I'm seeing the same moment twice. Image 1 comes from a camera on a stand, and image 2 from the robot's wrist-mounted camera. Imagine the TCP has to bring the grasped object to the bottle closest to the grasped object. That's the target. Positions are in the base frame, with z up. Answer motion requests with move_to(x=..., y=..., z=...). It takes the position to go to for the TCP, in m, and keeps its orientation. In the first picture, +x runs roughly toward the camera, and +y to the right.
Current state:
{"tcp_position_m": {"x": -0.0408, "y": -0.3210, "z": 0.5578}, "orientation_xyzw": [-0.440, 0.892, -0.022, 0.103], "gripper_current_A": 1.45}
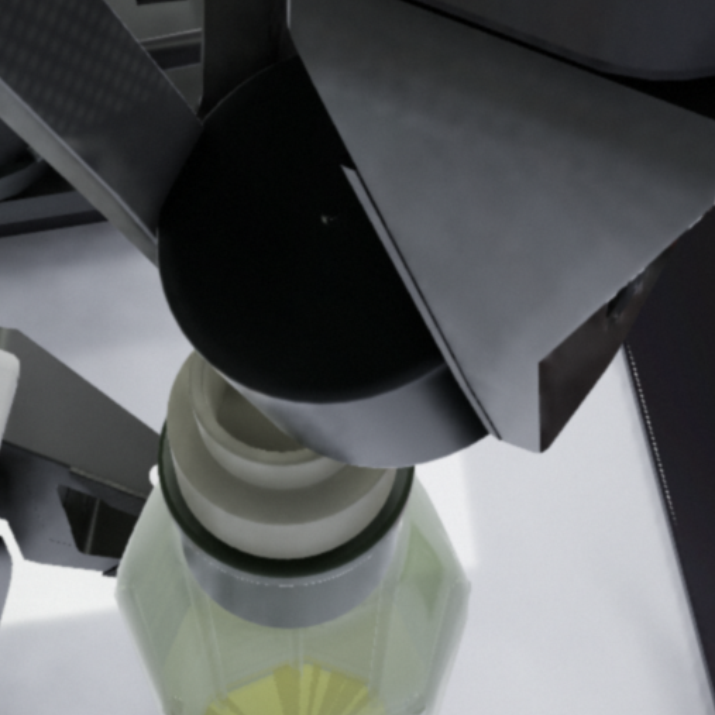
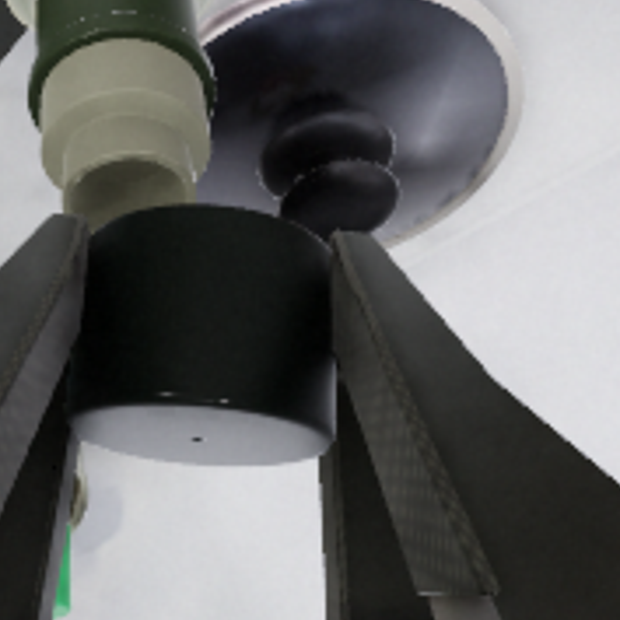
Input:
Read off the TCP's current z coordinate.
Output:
0.5578 m
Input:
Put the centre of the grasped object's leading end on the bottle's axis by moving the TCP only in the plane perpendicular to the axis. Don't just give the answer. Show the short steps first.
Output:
Now at {"x": -0.0408, "y": -0.3210, "z": 0.5578}
Move by {"x": -0.0010, "y": -0.0103, "z": 0.0000}
x: -0.0408 - 0.0010 = -0.0418
y: -0.3210 - 0.0103 = -0.3313
z: 0.5578 + 0.0000 = 0.5578
So: move_to(x=-0.0418, y=-0.3313, z=0.5578)
